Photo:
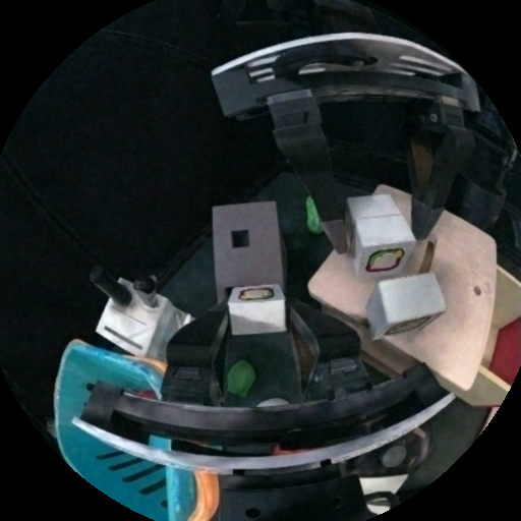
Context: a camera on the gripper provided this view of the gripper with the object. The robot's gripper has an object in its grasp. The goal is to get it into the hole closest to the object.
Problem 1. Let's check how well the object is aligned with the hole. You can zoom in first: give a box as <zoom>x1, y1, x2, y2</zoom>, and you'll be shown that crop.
<zoom>220, 230, 350, 360</zoom>
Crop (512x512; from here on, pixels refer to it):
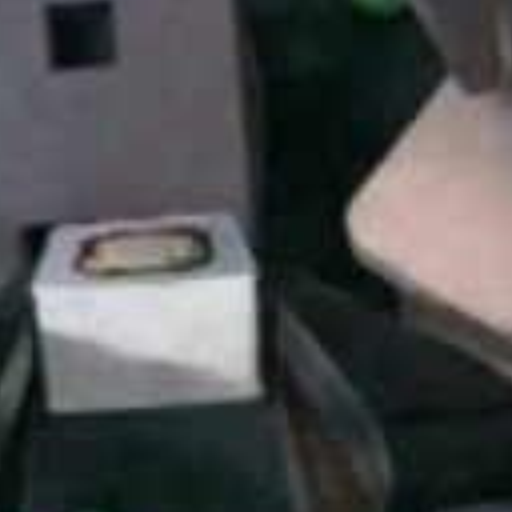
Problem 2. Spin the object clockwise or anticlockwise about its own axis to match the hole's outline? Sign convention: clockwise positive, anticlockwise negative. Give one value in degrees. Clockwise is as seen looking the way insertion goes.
-1
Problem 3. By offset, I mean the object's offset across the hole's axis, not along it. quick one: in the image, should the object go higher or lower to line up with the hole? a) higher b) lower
b
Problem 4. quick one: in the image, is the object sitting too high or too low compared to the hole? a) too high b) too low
a
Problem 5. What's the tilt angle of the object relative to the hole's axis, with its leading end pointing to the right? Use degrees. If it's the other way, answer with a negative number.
-1
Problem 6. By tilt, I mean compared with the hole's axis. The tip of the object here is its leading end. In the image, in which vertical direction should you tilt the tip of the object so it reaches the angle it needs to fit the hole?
Down
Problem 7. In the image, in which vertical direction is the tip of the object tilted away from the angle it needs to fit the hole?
Up
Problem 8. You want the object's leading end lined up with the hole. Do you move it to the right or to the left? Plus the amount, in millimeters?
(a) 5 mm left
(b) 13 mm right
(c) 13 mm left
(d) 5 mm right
c
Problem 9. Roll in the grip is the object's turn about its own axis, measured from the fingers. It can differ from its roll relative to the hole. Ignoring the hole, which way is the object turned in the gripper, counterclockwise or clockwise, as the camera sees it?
It's turned counterclockwise in the gripper.
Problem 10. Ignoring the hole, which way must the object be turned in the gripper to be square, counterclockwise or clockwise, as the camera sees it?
It must be turned clockwise in the gripper.
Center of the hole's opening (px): (97, 268)
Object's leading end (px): (146, 270)
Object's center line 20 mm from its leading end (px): (147, 308)
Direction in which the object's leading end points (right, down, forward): [-0.03, -0.15, 0.99]
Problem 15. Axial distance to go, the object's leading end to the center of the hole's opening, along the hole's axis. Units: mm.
Can't tell exactly from nearly end-on: probably 22 to 43 mm. A look from the side would help.
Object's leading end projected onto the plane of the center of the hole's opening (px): (148, 253)
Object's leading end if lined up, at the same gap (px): (84, 288)
